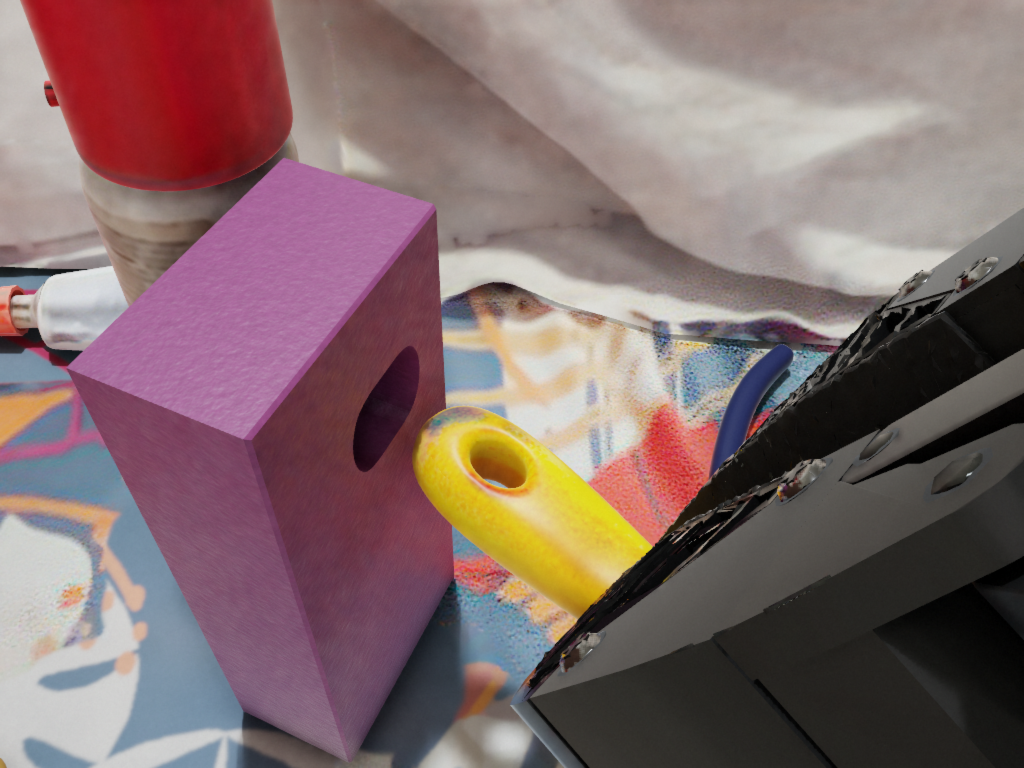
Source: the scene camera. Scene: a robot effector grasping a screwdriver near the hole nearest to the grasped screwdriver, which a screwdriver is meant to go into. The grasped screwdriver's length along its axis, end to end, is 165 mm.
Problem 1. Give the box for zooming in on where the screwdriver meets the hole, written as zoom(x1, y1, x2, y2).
zoom(170, 130, 670, 630)
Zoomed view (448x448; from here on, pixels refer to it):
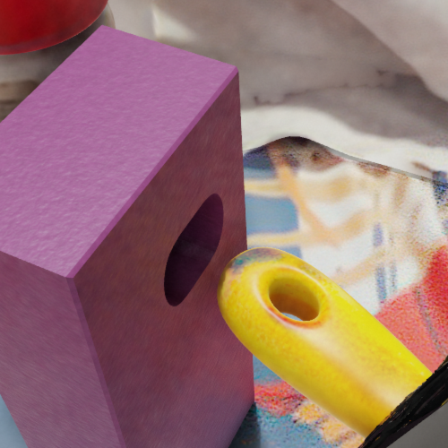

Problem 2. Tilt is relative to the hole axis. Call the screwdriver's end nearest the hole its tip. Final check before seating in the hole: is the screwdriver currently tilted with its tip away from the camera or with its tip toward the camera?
It is tilted with its tip 7° away from the camera.

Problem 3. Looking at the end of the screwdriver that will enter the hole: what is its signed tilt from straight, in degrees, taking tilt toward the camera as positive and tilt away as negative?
-7°

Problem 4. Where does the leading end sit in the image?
[228, 264]

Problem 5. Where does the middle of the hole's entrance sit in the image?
[195, 249]

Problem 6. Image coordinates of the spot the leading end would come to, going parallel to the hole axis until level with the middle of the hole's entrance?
[219, 261]

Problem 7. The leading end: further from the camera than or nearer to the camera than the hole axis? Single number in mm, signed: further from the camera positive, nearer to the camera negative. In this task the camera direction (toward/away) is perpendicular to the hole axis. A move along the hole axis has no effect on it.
13.7

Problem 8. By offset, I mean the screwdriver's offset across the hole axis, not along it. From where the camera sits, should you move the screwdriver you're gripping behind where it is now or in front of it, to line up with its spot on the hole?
In front

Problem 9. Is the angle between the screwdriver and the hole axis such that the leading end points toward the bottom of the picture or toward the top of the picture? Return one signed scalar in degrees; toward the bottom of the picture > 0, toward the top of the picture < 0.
-17

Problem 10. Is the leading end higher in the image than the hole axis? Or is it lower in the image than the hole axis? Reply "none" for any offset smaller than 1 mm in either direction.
none

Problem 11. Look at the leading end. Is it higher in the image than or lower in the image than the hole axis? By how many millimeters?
lower, 0.4 mm

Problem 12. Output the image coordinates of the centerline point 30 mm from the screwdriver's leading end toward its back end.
[350, 365]

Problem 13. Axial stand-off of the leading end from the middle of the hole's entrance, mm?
2.0 mm

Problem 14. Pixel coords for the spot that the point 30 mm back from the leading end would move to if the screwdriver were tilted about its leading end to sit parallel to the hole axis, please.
[378, 321]

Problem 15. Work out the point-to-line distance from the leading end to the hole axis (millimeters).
13.7 mm
